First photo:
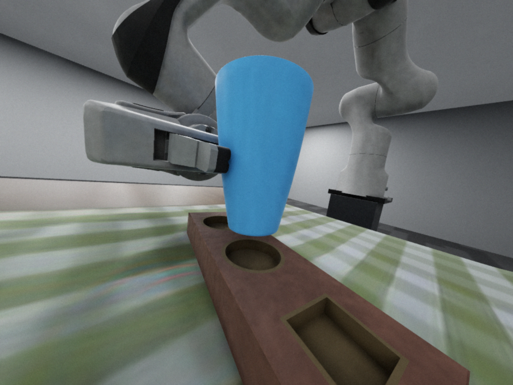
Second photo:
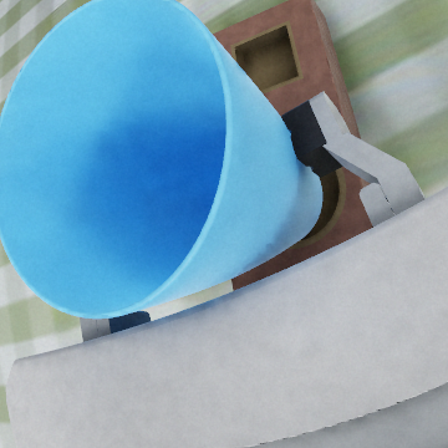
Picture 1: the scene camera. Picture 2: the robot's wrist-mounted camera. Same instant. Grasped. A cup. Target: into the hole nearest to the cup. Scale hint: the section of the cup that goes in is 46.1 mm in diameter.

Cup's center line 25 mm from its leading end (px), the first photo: (255, 199)
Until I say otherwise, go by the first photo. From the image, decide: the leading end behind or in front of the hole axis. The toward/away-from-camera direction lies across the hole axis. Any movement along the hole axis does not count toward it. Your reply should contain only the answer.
Behind
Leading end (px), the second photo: (275, 198)
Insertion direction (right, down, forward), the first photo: [-0.14, 0.98, 0.13]
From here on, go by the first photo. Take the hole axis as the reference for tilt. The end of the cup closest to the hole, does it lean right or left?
It leans right.
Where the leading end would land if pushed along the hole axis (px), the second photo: (293, 204)
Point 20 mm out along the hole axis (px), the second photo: (272, 185)
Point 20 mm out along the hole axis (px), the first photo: (256, 229)
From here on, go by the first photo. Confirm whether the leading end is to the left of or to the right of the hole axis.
Left
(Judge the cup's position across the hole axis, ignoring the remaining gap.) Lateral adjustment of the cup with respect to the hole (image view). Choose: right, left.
Right
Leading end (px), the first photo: (253, 227)
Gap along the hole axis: 19 mm
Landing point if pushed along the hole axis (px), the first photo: (250, 248)
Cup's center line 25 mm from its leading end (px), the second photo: (250, 192)
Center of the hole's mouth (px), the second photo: (291, 192)
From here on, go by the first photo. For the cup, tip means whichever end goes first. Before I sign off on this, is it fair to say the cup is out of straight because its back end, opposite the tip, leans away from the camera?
Yes
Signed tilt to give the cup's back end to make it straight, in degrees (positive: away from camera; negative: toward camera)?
-3°
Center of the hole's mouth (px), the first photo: (253, 252)
